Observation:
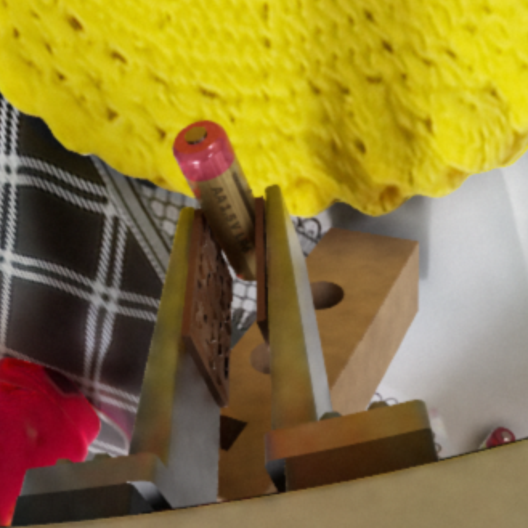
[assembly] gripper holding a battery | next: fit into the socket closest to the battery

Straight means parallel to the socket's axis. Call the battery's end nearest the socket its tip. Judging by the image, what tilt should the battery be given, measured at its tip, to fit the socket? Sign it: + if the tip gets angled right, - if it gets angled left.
-11°

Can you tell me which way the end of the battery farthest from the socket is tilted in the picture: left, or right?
Left

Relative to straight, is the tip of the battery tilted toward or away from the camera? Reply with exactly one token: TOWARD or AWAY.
AWAY

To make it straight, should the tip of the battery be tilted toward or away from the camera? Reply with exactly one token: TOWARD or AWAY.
TOWARD

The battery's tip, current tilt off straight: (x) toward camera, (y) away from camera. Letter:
y

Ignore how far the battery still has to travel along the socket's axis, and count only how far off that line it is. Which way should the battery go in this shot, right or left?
It should go right.

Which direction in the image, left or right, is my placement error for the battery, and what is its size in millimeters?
Left, 1.6 mm
